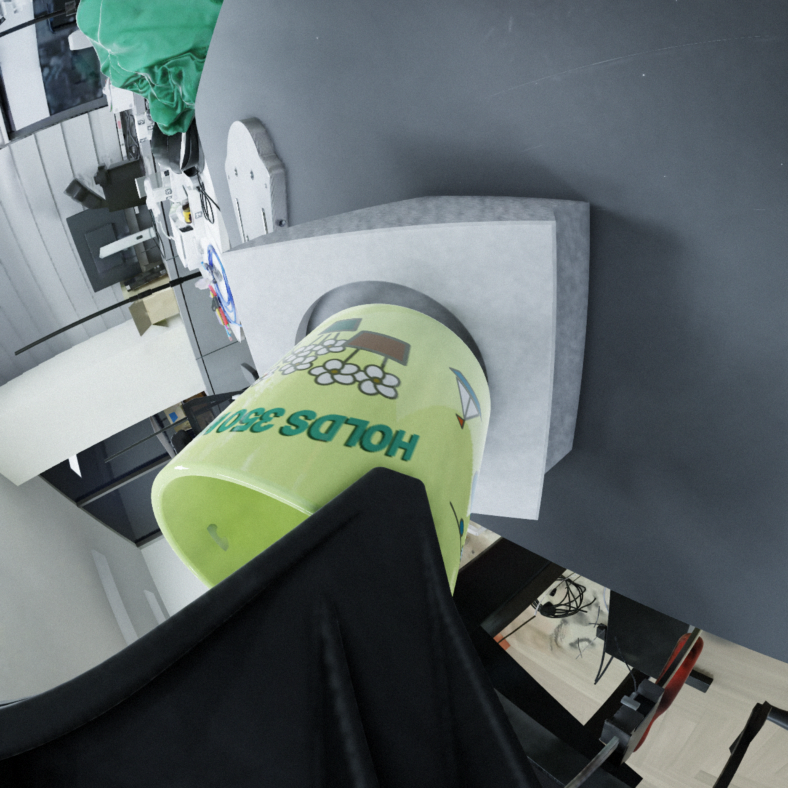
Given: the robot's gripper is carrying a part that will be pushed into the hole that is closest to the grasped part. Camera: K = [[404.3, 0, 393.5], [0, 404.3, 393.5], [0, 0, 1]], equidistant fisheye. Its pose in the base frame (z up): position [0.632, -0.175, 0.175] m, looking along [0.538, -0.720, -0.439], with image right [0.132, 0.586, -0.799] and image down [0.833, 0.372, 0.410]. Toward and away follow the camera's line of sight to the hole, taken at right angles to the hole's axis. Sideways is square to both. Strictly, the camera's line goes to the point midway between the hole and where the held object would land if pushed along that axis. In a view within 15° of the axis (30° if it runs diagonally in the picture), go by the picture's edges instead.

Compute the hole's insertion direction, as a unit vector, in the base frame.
[0.00, -0.57, -0.83]

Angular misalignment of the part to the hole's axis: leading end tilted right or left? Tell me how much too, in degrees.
Left, 1°

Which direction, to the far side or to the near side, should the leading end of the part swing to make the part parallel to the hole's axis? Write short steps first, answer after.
If it were straight, the part would be seen about 40° from end-on
It's seen about 37° from end-on
Its rear end leans 40 - 37 = 3° to the near side, so its leading end points to the far side
So: Near side

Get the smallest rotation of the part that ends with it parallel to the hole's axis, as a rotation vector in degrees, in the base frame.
[2, 2, -1]
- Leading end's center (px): (390, 396)
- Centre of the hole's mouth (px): (384, 380)
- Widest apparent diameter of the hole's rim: 206 px
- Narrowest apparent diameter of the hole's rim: 162 px
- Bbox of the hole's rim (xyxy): [294, 280, 488, 457]
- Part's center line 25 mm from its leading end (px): (370, 432)
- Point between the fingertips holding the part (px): (384, 484)
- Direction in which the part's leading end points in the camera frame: [0.29, -0.52, 0.80]
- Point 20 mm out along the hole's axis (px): (366, 406)
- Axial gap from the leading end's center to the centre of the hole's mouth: 6.1 mm
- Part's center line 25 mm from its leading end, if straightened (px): (368, 433)
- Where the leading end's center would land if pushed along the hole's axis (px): (395, 388)
